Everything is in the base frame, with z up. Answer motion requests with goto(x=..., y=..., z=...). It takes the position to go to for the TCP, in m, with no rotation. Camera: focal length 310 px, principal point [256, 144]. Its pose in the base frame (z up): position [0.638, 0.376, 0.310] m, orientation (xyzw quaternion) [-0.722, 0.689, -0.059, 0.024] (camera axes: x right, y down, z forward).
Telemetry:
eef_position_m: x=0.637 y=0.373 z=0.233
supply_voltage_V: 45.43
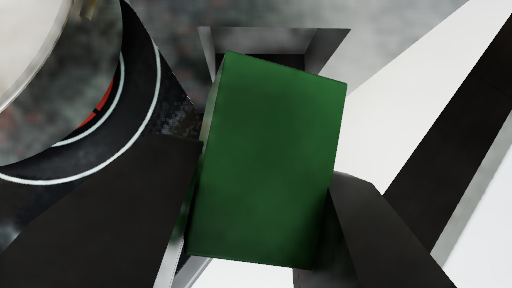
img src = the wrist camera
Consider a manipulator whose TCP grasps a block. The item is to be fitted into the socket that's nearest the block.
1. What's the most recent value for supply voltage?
45.43 V

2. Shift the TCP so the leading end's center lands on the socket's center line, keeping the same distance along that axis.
goto(x=0.637, y=0.373, z=0.233)

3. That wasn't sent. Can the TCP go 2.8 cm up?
goto(x=0.637, y=0.373, z=0.261)
